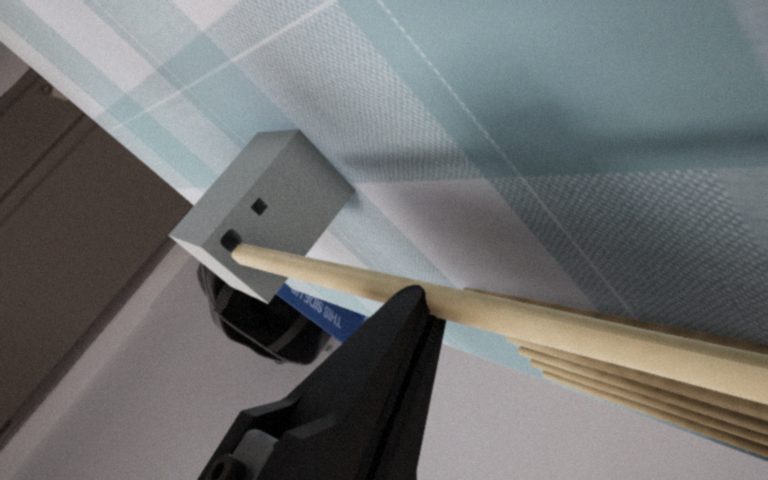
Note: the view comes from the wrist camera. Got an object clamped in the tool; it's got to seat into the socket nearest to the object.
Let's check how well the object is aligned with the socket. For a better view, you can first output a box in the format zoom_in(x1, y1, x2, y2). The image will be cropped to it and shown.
zoom_in(160, 190, 290, 320)
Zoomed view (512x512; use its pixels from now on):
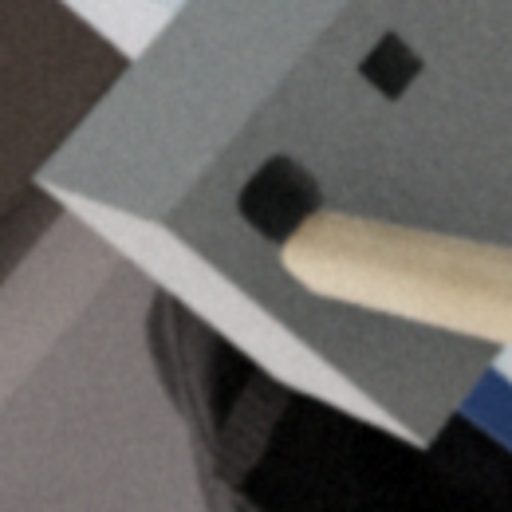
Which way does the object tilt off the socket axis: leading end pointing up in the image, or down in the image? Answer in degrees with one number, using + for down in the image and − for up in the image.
2
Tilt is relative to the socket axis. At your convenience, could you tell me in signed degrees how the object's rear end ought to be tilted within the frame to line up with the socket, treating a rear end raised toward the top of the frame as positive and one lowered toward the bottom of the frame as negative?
-2°
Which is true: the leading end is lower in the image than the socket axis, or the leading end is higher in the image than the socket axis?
lower
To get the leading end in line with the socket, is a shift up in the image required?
yes
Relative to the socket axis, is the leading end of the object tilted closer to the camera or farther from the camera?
farther
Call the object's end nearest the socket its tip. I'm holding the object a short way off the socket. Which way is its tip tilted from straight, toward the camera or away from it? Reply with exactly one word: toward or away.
away
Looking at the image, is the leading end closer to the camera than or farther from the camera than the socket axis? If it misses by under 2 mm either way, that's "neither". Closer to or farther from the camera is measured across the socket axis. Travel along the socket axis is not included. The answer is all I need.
closer
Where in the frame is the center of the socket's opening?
(281, 199)
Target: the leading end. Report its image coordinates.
(319, 251)
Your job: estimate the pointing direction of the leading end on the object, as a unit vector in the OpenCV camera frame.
[-0.55, -0.07, 0.83]
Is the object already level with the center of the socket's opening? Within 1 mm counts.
no
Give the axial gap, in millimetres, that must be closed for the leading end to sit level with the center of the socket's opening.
17.1 mm
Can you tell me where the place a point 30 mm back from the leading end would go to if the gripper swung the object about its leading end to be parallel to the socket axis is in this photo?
(485, 307)
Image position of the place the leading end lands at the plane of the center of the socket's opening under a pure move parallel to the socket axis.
(243, 225)
